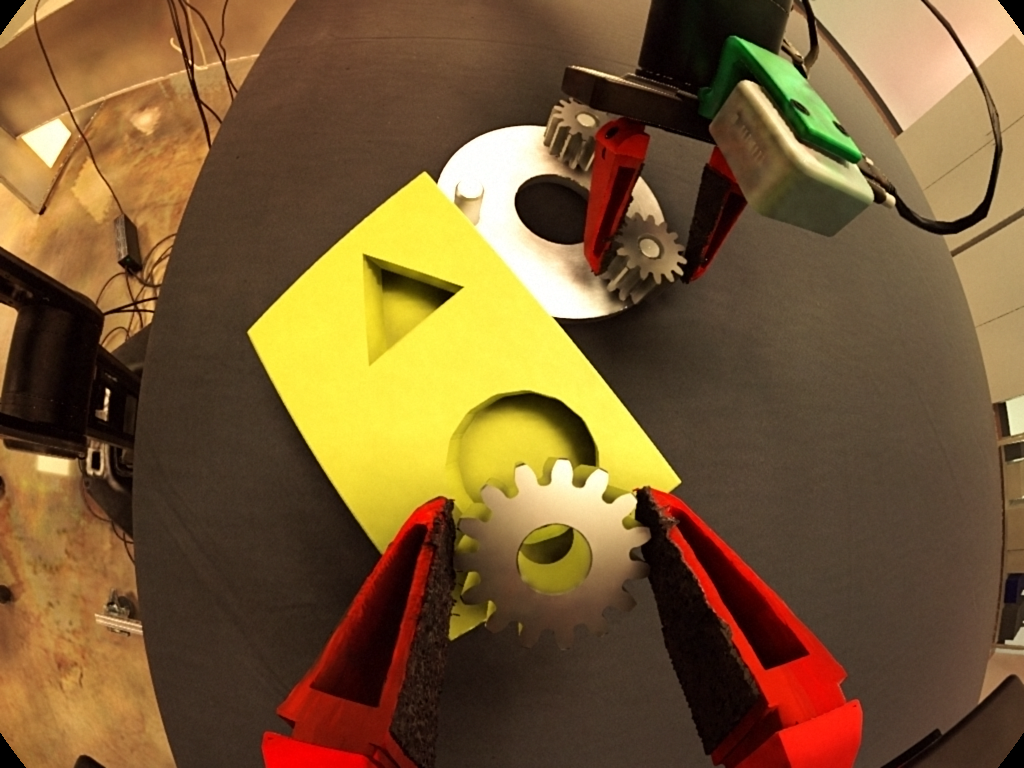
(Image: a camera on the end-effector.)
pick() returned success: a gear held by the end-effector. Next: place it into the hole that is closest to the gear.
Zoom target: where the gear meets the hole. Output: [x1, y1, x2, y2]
[310, 240, 770, 700]
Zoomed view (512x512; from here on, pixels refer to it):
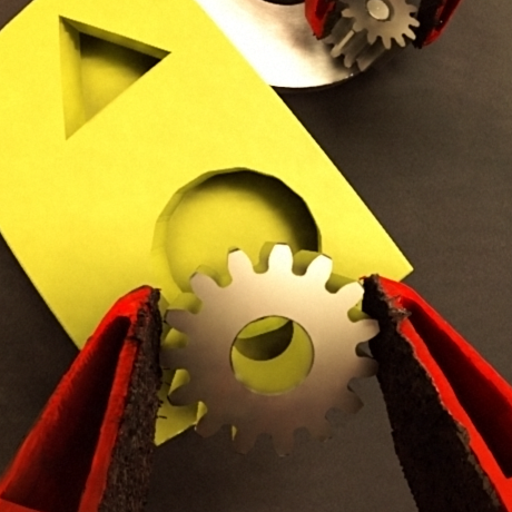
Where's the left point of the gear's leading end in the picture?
[171, 329]
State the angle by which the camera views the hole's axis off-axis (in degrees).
9.1
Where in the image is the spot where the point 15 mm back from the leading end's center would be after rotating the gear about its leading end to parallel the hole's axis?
[257, 349]
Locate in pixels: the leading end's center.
[261, 330]
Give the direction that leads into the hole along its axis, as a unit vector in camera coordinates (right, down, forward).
[0.13, 0.08, 0.99]
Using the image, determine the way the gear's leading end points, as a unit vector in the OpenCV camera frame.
[0.00, 0.16, 0.99]
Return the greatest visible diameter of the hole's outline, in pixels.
172
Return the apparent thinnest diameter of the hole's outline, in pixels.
169
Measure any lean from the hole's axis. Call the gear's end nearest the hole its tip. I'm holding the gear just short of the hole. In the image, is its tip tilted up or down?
Down
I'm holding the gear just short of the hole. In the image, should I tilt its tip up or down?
Up
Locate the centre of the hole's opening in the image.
[235, 254]
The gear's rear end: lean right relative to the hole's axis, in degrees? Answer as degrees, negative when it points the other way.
7.4
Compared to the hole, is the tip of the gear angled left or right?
Left.
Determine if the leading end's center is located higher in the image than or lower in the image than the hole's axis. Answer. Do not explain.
Lower
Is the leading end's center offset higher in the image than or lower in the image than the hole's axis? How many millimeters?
17 mm lower
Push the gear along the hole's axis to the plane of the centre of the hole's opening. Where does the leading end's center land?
[263, 322]
